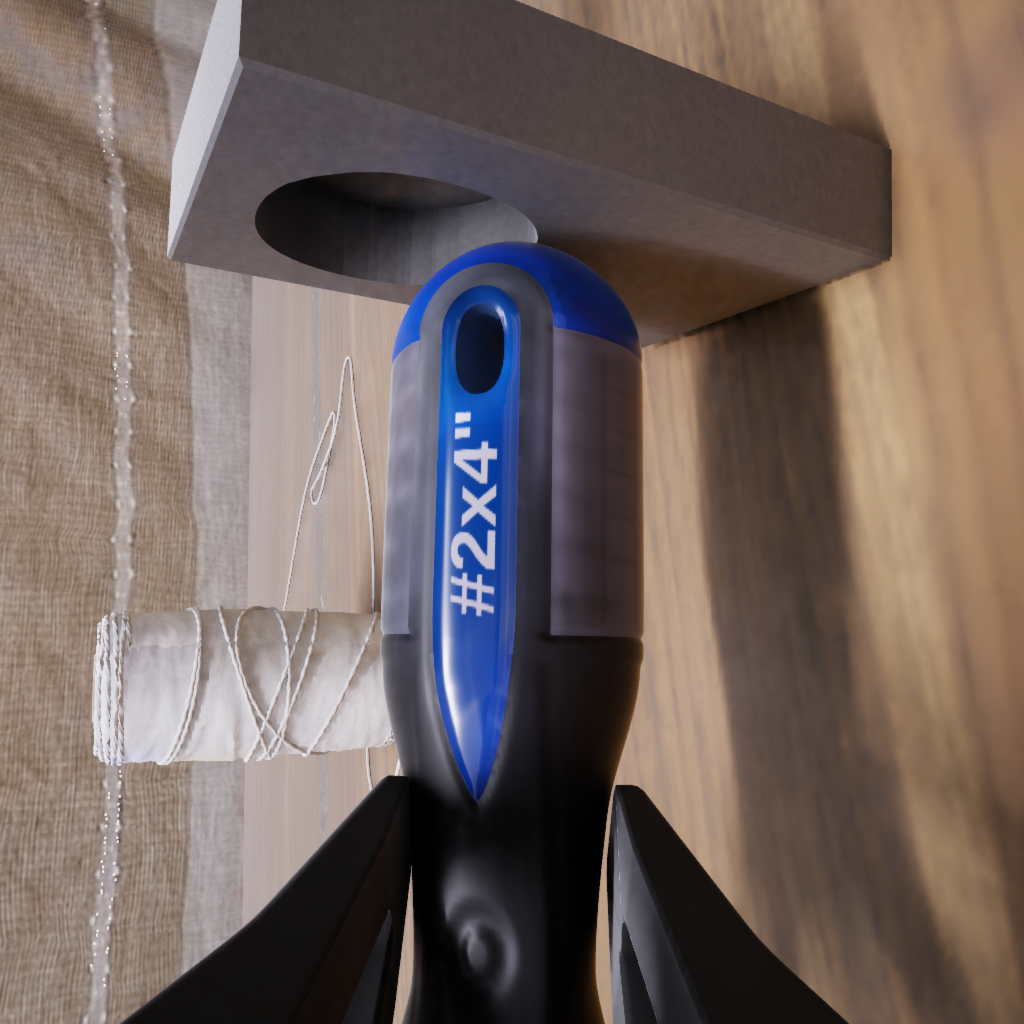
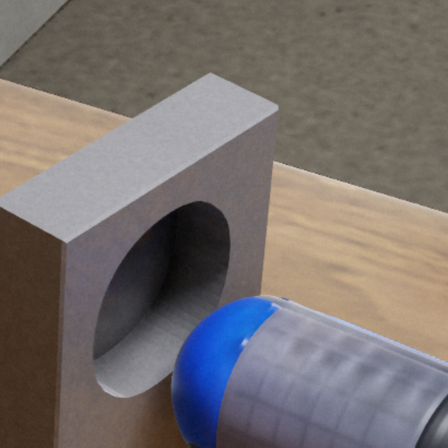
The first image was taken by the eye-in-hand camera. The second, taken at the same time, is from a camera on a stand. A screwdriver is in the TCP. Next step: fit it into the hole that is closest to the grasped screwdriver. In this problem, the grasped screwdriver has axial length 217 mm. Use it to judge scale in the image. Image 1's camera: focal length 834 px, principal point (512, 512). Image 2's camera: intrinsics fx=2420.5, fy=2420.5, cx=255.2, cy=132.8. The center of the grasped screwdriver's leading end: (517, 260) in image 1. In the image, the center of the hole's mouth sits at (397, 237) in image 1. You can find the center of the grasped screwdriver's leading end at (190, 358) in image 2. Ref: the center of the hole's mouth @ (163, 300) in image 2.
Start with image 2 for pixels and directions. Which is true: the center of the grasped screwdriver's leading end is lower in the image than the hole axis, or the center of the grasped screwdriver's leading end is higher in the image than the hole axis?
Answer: Lower

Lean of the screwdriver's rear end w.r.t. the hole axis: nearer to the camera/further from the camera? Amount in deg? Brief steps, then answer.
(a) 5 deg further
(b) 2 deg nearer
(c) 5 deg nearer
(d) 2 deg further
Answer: Leading end at (190, 358)
30 mm back along its center line: (331, 418)
If it were straight, that would be at (322, 431)
The difference has a component of 2.8 px further from the camera
At about 2.35 px/mm, that's 2.8 / 2.35 = 1.2 mm
Its rear end leans asin(1.2 / 30) = 2° that way, so its leading end points nearer to the camera
So: d

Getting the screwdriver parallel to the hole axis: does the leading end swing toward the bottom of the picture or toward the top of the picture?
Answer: Up

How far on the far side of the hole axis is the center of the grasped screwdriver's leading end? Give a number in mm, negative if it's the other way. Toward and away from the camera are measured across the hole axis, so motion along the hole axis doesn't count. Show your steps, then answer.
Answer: Image 2: leading end at (190, 358), hole at (163, 300)
Image 1: leading end at (517, 260), hole at (397, 237)
Let g be the gap along the axis, d the offset away from image 2's camera, and s the offset downward in image 2
s ≈ 6.8 mm
In image 2 it looks 9.3 mm out along the axis: 0.87 g + 0.49 d = 9.3
In image 1 it looks 16.8 mm across the axis (right is positive): 0.9 d + 0.44 s = 16.8
Solving: g = 2.0 mm, d = 15.3 mm
So: 15.3

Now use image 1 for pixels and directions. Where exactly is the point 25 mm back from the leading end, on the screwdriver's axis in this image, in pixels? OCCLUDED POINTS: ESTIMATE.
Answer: (514, 433)

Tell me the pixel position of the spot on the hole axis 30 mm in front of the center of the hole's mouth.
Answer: (389, 452)

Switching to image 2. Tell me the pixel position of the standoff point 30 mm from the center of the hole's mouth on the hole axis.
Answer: (298, 373)

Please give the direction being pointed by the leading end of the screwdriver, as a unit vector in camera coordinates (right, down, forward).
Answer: [-0.84, -0.31, 0.44]

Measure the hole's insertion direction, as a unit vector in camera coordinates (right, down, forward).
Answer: [-0.79, -0.39, 0.48]

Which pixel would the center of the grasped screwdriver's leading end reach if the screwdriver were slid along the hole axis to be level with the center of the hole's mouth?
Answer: (181, 353)

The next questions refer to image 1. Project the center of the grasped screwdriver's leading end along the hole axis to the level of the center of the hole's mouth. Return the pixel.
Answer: (518, 246)

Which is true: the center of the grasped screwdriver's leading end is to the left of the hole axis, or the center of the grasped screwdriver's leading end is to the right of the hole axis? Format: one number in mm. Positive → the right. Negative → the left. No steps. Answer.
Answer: 16.8

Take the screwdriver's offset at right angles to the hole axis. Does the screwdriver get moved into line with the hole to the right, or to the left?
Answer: left
